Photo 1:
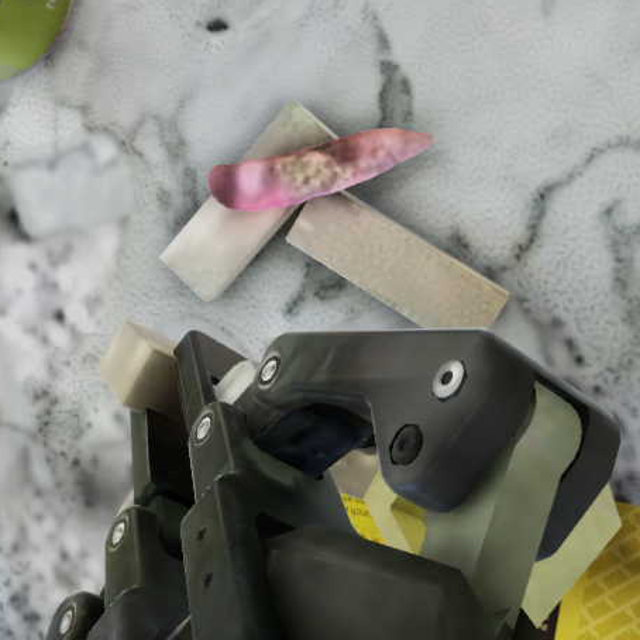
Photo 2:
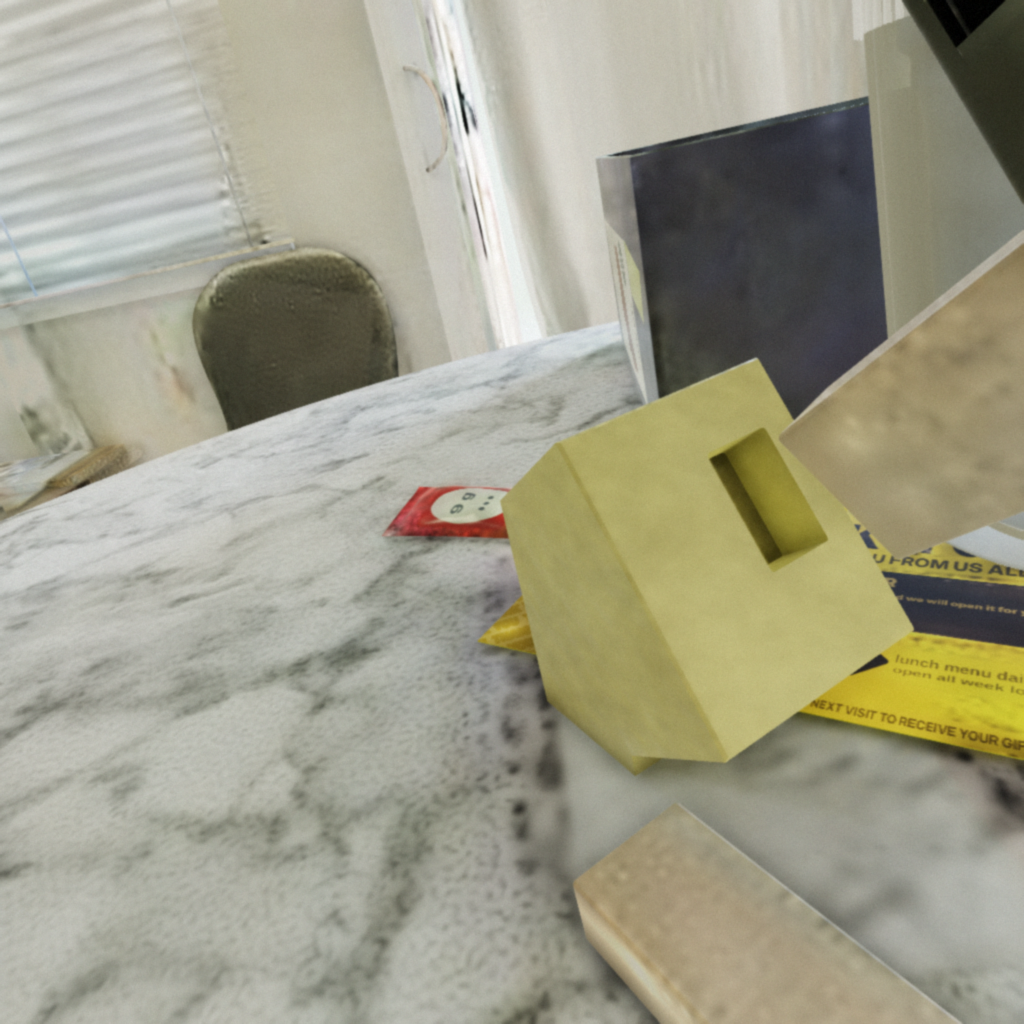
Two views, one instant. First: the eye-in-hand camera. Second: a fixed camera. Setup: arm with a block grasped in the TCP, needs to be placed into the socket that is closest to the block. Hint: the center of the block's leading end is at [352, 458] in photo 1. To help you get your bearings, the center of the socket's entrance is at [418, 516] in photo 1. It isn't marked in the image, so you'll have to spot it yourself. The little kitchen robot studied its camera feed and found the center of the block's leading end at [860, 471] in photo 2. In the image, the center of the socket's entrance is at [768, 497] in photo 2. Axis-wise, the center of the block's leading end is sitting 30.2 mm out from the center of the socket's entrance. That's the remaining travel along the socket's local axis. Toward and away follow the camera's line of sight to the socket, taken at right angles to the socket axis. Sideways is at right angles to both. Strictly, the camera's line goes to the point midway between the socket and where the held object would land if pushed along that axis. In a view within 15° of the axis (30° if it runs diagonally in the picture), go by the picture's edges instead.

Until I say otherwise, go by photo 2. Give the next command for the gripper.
Swing the block's back end 5° toward the bottom of the picture and 3° to the far side, pivoting on its leading end. Twist it 14° clockwise, as seen from its back end. Move the block 2.4 mm toward the top of the picture and 8.0 mm to the far side. Then guide it straight in.

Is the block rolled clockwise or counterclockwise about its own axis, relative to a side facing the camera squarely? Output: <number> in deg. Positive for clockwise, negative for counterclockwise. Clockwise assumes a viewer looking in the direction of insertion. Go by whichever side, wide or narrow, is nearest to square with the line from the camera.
-13

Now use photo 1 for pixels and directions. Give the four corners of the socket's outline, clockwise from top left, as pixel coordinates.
[417, 469], [451, 526], [419, 567], [388, 507]

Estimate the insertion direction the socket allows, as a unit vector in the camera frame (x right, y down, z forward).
[0.80, 0.44, 0.41]

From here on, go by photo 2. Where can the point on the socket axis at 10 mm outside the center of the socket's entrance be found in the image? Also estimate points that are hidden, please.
[802, 481]

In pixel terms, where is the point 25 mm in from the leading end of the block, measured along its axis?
[999, 389]

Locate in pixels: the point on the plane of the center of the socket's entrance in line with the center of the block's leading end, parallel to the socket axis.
[742, 523]

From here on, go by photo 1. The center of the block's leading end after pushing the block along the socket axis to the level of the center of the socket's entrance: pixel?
[431, 491]

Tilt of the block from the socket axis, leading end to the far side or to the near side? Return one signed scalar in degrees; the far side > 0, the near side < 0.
6

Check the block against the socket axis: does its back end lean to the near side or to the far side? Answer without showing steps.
near side
